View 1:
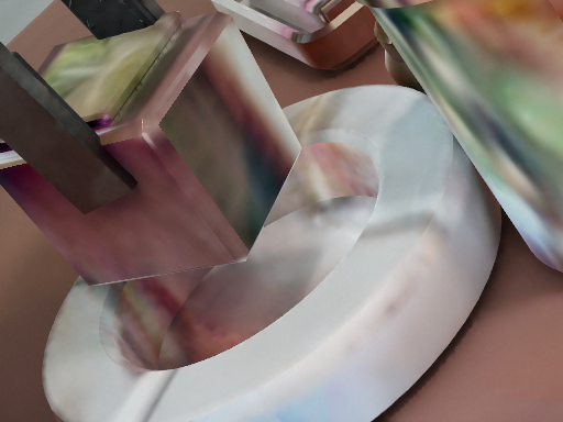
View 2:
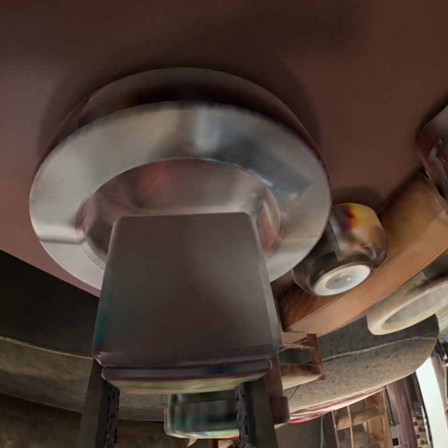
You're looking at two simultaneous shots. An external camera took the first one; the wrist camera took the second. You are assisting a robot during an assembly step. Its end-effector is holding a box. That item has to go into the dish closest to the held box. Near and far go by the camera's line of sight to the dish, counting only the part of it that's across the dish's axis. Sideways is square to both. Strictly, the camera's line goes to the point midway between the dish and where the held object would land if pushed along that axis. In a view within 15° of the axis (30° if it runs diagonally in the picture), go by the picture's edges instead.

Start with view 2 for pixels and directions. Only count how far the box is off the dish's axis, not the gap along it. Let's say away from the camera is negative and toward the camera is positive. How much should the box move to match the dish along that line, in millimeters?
-8 mm
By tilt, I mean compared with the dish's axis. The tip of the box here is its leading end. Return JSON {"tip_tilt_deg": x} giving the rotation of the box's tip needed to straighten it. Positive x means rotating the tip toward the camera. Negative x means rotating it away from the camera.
{"tip_tilt_deg": -5}
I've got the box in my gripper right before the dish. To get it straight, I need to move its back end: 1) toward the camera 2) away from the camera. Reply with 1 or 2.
1
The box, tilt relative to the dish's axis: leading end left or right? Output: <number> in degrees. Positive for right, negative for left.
-1
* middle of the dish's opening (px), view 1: [237, 244]
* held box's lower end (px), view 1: [198, 224]
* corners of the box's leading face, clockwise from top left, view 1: [154, 189], [303, 159], [247, 264], [93, 289]
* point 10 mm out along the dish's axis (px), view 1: [220, 222]
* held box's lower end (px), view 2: [182, 250]
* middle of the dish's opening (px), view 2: [182, 241]
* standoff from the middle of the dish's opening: 12 mm
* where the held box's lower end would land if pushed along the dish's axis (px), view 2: [181, 231]
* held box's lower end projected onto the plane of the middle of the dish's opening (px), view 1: [218, 250]
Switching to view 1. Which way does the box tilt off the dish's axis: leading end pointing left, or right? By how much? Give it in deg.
left, 4°
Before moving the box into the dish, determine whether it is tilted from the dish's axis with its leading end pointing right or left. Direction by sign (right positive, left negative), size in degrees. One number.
-4
